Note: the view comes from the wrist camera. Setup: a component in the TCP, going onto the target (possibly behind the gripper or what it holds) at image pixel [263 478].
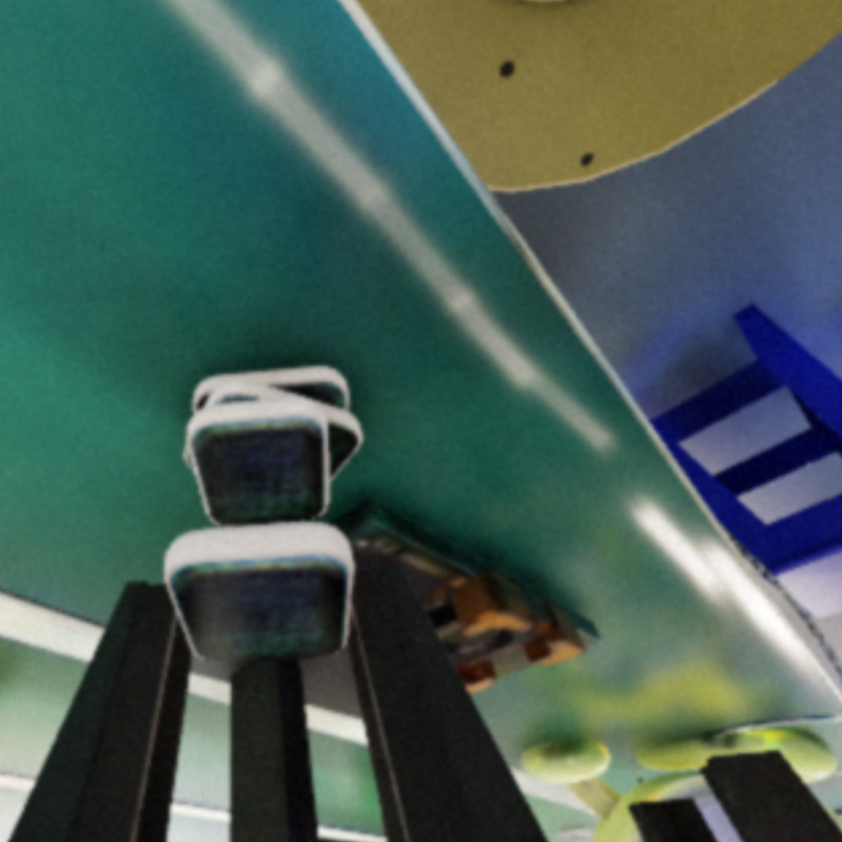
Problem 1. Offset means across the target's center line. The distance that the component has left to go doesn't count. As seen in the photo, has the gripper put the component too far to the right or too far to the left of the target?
It has put it too far to the left.
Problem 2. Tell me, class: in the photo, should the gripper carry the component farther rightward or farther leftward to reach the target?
It should carry it farther rightward.
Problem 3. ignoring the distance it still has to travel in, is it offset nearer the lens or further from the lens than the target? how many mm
nearer the lens, 4.1 mm
